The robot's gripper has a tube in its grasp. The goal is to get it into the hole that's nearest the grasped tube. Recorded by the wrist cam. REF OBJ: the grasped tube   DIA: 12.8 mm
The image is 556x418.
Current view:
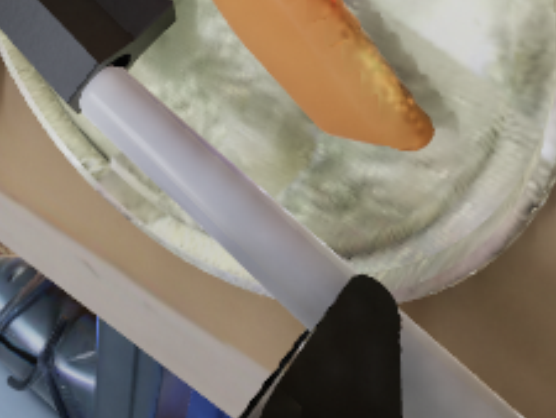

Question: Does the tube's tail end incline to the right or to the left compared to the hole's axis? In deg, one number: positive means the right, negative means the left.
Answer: +4
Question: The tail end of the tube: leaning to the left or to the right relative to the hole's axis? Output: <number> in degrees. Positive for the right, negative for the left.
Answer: +4
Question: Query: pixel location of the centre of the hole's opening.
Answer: (107, 77)
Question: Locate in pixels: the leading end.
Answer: (97, 85)
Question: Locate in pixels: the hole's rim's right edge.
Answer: (130, 54)
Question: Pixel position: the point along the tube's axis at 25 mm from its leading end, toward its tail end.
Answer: (187, 167)
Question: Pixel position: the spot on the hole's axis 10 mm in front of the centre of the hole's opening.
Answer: (138, 110)
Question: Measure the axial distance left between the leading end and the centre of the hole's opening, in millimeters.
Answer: 1.5 mm
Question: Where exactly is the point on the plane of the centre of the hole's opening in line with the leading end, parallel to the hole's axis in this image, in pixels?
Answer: (92, 80)
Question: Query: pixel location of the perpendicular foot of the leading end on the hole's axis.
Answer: (111, 82)
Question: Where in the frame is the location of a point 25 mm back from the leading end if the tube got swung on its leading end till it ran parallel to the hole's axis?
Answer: (181, 175)
